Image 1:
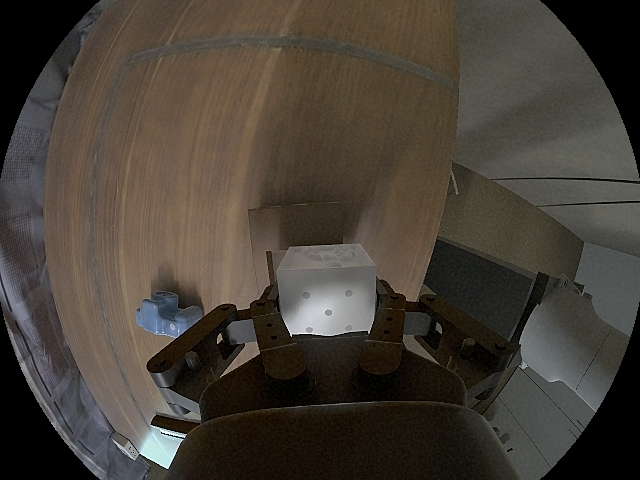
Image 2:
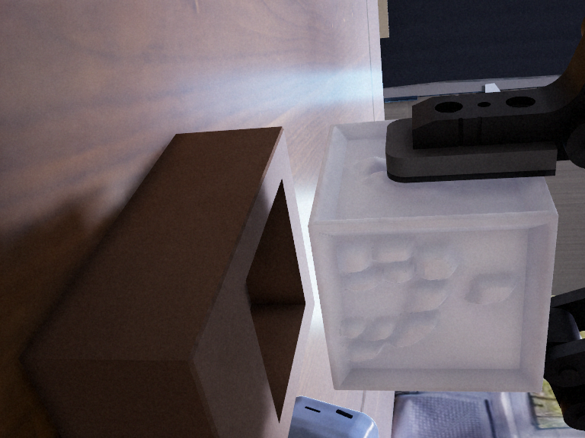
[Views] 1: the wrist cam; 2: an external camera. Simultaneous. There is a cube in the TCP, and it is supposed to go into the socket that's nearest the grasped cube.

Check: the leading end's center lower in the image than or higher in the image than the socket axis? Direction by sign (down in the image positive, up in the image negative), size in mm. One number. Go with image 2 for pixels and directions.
-12.9
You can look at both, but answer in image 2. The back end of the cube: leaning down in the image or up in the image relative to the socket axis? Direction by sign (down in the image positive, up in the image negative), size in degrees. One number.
-1
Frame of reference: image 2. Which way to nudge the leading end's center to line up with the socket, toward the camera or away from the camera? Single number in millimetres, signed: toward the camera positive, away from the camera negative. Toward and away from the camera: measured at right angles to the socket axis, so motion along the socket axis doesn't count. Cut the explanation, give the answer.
-20.0
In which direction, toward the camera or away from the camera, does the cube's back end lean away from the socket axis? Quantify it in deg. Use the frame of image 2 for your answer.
away, 1°
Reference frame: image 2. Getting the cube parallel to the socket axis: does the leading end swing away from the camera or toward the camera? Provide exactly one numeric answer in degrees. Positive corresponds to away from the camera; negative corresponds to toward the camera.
1
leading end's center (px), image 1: [326, 278]
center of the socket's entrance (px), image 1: [299, 279]
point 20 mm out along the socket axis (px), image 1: [297, 288]
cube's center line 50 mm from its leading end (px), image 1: [328, 310]
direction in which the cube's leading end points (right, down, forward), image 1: [0.00, -0.21, 0.98]
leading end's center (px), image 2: [331, 251]
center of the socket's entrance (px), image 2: [280, 296]
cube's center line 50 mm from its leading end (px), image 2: [521, 245]
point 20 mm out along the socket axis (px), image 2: [343, 295]
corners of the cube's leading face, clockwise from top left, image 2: [329, 123], [347, 268], [333, 391], [306, 225]
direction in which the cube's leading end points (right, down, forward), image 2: [-0.98, 0.04, 0.20]
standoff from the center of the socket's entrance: 19.8 mm
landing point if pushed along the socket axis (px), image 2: [262, 253]
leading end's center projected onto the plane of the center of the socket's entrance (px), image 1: [325, 270]
